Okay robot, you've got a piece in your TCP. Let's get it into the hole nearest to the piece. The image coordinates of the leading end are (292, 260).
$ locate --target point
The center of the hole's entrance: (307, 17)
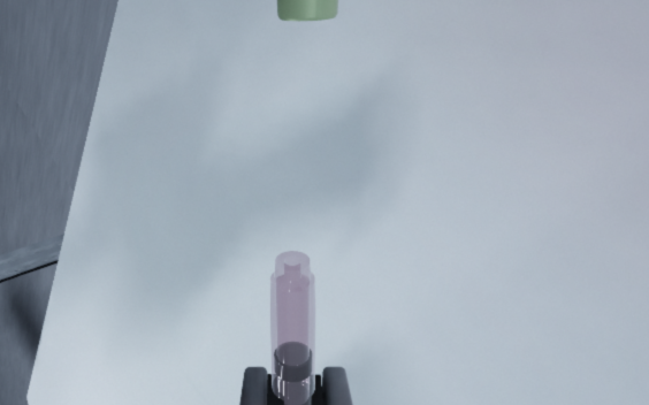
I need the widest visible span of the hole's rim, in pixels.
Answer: 51 px
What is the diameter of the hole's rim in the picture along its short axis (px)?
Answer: 6 px
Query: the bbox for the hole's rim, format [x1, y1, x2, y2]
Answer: [282, 14, 333, 21]
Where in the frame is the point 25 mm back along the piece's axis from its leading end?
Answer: (293, 376)
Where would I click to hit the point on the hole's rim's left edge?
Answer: (281, 18)
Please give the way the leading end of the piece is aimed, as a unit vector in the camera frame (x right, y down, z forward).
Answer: [-0.05, -0.84, -0.53]
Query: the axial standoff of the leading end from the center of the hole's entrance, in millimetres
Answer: 34.9 mm
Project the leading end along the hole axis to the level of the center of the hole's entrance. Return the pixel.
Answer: (289, 24)
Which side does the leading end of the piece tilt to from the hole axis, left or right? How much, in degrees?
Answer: Right, 0.4°
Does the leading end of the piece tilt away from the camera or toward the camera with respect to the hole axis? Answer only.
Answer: Toward
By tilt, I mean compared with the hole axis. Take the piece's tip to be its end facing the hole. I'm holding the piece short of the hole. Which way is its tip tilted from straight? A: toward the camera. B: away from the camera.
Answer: A
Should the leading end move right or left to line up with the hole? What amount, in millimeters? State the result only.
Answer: Right, 2.5 mm
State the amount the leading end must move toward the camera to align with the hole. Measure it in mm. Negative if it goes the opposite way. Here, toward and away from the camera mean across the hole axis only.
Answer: -6.8
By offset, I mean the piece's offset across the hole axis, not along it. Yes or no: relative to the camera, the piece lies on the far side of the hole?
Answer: No
